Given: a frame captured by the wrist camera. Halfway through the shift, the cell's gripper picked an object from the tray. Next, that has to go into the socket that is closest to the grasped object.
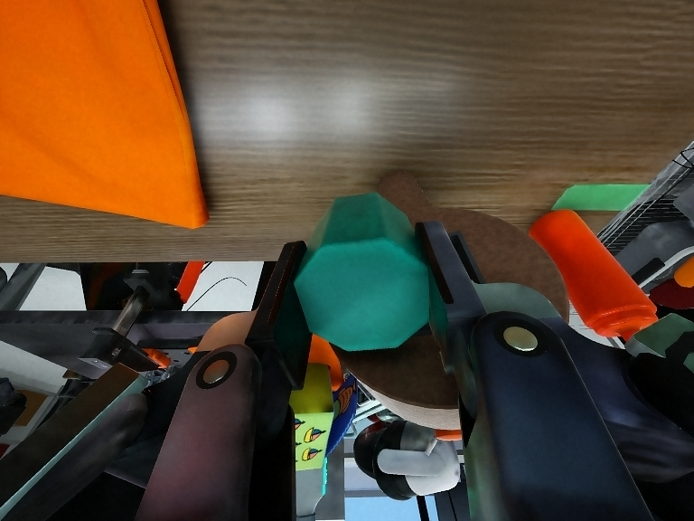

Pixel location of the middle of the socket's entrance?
(424, 280)
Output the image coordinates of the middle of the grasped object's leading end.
(369, 306)
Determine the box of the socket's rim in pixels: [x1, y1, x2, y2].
[373, 234, 496, 335]
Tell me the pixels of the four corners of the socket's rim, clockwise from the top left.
(373, 254), (457, 234), (496, 318), (384, 335)
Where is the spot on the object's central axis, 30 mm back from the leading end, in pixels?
(358, 234)
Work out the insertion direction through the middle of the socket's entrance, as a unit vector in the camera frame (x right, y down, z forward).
[0.31, 0.63, 0.71]
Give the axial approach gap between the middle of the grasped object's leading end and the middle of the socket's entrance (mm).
12.8 mm
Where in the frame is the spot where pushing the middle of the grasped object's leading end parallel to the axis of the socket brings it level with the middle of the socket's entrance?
(377, 321)
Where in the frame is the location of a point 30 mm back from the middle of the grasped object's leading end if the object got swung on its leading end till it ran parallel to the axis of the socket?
(344, 255)
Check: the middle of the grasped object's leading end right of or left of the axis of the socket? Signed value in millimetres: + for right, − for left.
-24.0
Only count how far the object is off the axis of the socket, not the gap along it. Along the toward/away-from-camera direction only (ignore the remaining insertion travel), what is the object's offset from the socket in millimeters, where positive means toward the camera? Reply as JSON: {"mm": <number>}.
{"mm": 13.9}
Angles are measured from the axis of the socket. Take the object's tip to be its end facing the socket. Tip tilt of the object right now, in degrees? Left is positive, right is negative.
+10°
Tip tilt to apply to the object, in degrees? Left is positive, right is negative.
-10°
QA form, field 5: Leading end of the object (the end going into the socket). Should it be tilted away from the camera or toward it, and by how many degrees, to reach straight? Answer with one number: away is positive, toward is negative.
18°
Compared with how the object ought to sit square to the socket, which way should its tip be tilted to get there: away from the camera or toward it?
Away from the camera
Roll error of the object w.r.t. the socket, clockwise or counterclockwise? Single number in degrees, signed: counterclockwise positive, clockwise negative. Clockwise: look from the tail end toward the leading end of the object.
1
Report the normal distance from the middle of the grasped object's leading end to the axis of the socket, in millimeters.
27.8 mm
